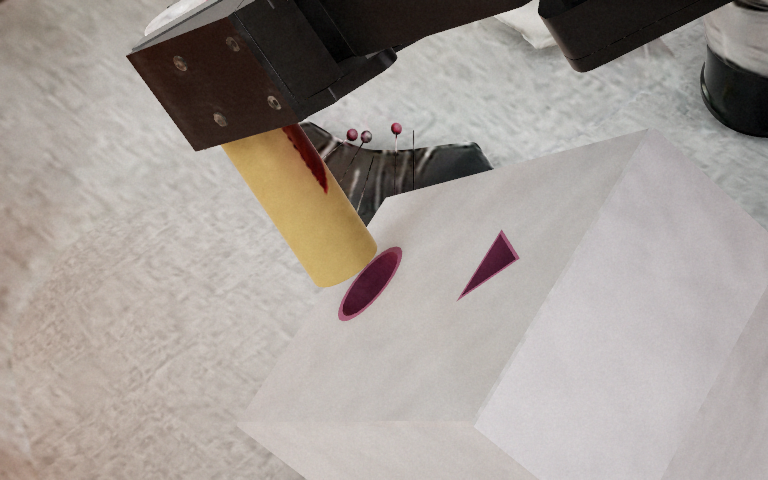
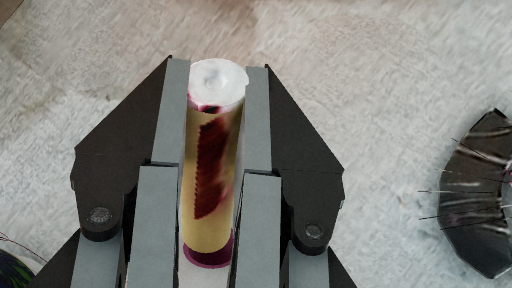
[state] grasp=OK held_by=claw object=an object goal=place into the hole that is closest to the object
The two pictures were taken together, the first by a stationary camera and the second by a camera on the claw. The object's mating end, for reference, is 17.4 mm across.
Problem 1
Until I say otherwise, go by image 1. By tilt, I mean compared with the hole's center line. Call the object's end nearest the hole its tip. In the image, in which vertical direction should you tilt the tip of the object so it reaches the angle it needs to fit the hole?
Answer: Up
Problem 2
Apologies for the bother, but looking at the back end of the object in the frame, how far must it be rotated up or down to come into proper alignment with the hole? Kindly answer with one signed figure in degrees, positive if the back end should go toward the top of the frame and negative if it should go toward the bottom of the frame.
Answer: -16°
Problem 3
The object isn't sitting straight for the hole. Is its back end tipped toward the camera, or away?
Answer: Toward
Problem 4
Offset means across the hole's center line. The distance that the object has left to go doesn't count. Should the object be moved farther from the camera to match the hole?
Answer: Yes
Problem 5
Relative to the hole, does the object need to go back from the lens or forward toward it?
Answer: Back from the lens, 3.0 mm.
